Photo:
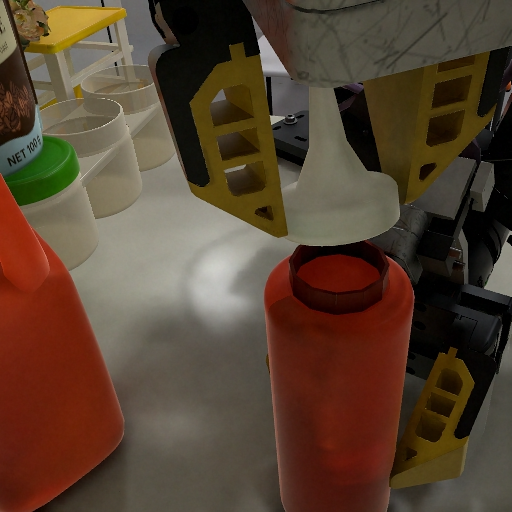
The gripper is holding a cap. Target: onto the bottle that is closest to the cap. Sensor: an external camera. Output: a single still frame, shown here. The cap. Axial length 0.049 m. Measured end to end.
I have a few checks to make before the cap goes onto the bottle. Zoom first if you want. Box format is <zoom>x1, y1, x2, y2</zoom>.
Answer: <zoom>160, 40, 440, 320</zoom>
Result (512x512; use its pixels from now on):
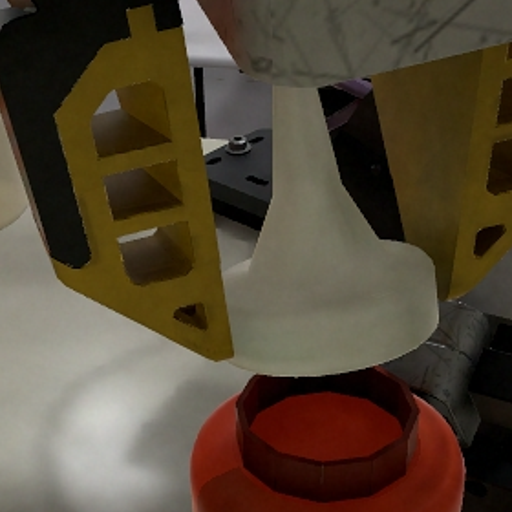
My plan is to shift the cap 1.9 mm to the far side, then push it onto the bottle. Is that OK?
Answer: No. That move goes the wrong way. Tilt the cap's upper end 8.1 degrees right and 13.7 degrees to the near side, pivoting on its lower end. Shift the cap 1.9 mm to the near side. Then slide it straight on.
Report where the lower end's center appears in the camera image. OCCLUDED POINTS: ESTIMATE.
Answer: [326, 335]
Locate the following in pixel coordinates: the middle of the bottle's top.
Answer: [326, 406]
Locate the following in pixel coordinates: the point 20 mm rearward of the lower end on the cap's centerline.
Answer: [312, 229]
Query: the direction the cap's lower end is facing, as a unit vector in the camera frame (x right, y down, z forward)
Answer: [0.17, 0.91, 0.38]
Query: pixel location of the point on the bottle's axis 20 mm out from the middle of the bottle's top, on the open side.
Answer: [329, 318]
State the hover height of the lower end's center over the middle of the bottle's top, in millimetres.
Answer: 15.1
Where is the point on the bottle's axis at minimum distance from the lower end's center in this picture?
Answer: [328, 341]
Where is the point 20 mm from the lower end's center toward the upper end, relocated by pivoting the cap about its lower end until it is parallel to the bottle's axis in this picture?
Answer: [328, 239]
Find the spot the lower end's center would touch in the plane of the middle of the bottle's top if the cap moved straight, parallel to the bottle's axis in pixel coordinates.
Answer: [324, 400]
